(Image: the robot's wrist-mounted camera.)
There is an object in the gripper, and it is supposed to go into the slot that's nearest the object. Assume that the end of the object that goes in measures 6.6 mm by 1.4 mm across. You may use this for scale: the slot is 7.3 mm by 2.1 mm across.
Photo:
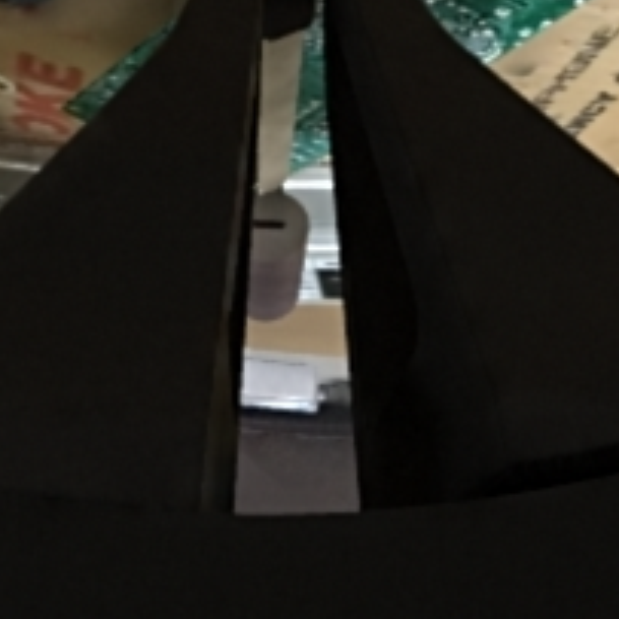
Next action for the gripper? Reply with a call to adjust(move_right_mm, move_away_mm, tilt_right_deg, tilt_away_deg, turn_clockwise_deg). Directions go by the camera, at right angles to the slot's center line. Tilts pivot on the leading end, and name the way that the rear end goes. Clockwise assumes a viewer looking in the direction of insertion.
adjust(-0.6, -7.3, 0, 5, 28)

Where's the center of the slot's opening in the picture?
(267, 224)

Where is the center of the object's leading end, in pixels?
(272, 189)

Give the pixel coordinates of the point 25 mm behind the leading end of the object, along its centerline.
(274, 148)

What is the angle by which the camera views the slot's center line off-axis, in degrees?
22

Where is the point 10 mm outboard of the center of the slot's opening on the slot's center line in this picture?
(268, 207)

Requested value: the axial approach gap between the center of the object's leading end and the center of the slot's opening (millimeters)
3

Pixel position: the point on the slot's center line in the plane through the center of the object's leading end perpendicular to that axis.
(267, 219)

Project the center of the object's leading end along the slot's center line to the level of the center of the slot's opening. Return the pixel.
(271, 194)
